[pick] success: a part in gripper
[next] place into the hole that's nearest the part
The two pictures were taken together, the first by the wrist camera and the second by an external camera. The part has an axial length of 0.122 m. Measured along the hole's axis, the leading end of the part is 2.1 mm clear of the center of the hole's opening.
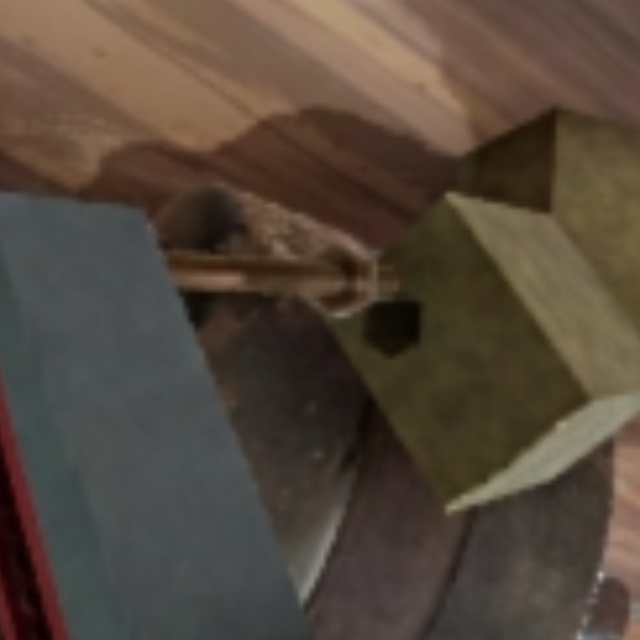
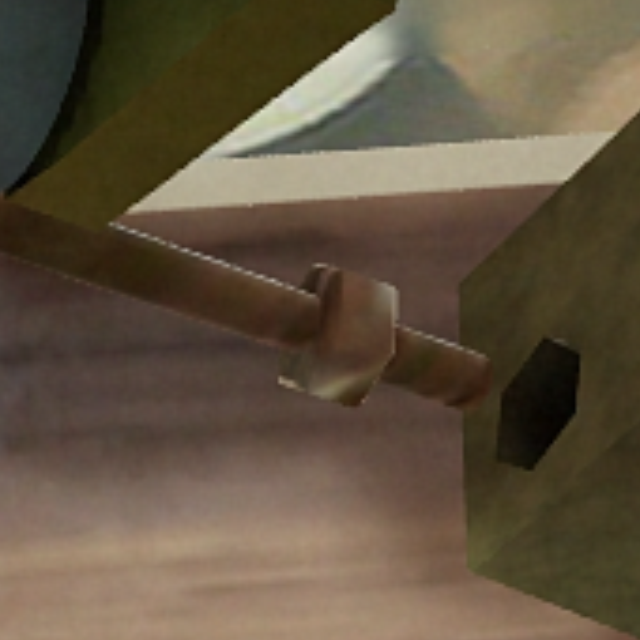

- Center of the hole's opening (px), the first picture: [391, 321]
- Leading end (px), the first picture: [388, 282]
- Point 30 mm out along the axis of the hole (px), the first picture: [287, 320]
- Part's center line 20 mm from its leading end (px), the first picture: [311, 278]
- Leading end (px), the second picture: [477, 384]
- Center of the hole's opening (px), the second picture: [537, 403]
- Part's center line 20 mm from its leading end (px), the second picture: [245, 303]
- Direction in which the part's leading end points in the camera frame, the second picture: [0.79, 0.23, 0.57]
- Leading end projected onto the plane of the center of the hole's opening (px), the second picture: [499, 394]
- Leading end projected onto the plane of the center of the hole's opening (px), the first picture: [394, 282]
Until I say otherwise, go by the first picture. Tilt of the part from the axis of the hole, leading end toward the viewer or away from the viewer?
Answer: Toward
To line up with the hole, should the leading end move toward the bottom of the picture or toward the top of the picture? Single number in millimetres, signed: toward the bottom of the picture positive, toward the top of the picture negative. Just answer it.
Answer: 6.1
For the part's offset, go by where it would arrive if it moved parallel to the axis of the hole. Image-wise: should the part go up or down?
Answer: Down
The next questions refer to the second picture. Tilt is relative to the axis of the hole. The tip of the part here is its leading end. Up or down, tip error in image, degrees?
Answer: Up 4.5°
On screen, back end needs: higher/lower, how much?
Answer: Higher, 4.5°
